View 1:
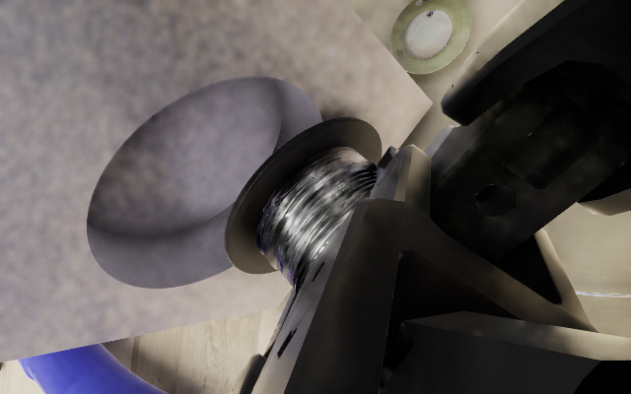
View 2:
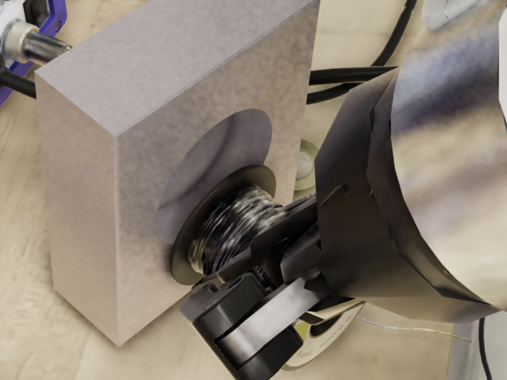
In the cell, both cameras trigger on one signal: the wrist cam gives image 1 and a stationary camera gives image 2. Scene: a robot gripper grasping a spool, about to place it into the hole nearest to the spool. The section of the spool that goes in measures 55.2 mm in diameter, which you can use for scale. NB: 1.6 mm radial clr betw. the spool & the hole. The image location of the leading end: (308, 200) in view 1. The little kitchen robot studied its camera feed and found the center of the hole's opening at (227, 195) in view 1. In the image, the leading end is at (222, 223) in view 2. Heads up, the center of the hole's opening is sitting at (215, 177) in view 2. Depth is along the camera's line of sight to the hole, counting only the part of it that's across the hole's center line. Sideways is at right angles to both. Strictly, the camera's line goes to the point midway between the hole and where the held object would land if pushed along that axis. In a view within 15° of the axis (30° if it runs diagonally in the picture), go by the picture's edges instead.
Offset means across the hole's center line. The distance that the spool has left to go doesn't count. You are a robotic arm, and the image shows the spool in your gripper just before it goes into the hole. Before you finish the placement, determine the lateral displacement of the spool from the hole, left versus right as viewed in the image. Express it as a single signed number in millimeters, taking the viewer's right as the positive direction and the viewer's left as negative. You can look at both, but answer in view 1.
+14.3 mm

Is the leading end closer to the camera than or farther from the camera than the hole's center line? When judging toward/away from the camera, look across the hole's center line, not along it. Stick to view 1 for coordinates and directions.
farther

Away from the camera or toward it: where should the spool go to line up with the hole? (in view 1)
Toward it

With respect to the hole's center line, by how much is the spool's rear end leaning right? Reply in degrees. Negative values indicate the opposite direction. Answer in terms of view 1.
0
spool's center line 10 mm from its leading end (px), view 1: (330, 222)
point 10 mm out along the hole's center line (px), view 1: (251, 223)
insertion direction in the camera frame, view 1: [-0.63, -0.61, 0.48]
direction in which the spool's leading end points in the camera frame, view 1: [-0.62, -0.61, 0.48]
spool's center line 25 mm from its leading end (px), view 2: (270, 263)
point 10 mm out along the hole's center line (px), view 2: (235, 193)
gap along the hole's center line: 1.3 mm
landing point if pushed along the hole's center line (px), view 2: (219, 221)
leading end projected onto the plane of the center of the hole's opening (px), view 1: (305, 197)
